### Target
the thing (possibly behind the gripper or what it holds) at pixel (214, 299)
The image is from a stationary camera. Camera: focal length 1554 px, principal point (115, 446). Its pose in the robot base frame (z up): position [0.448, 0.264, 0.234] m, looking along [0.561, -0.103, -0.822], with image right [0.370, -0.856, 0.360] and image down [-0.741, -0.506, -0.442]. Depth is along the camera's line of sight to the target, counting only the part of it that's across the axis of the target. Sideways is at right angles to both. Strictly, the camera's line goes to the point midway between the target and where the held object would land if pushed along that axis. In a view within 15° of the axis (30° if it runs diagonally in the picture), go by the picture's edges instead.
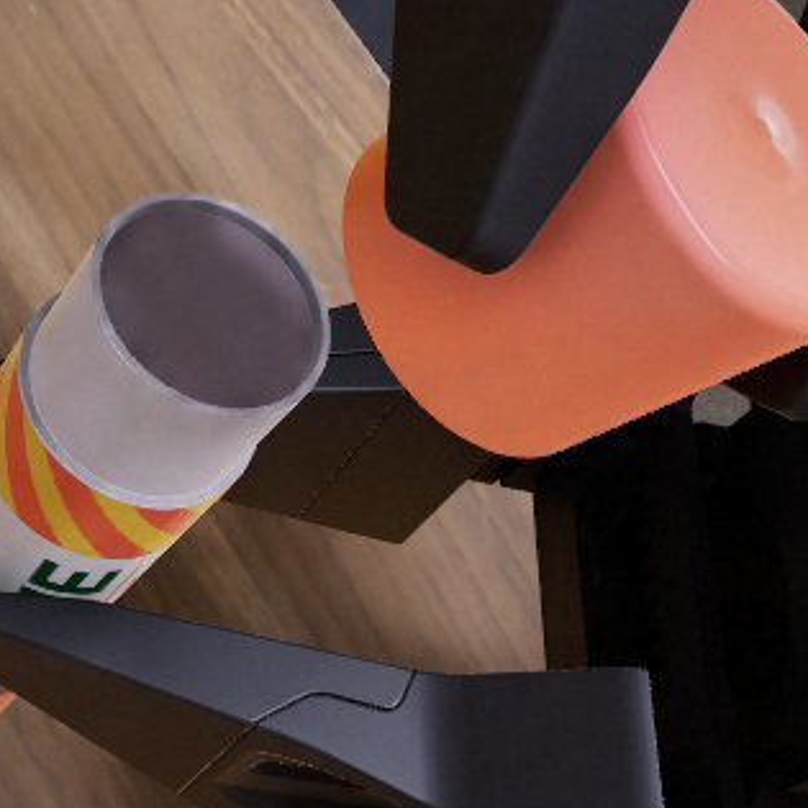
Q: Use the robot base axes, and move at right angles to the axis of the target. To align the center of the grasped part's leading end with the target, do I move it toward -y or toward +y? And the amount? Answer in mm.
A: 13.7 mm +y
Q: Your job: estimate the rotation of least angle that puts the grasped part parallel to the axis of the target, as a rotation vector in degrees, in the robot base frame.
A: [-13, 0, 0]
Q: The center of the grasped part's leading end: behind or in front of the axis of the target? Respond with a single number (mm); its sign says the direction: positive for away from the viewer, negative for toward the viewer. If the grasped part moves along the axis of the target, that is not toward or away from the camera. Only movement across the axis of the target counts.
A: -6.0
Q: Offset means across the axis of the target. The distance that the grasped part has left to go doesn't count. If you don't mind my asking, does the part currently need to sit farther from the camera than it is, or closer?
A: farther
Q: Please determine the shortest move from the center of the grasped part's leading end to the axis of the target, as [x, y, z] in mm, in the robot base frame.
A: [9.7, 13.7, 0.0]
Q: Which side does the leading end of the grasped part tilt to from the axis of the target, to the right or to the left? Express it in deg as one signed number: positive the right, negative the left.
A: -12.2
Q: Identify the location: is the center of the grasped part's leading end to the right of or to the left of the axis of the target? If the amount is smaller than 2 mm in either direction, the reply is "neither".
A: right
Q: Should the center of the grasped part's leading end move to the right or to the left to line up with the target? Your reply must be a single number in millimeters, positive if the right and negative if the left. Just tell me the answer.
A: -15.7
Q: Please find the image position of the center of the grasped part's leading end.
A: (480, 286)
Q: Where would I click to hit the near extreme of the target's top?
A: (139, 375)
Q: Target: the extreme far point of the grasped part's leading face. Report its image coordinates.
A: (547, 199)
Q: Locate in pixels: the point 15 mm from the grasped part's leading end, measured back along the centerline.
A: (639, 198)
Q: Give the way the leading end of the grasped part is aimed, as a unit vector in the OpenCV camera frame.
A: [-0.54, 0.32, 0.78]
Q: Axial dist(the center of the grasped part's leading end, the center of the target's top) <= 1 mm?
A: no
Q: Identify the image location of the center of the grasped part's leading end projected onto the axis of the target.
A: (363, 111)
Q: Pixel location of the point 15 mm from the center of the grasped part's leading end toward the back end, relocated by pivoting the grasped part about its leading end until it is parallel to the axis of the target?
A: (602, 170)
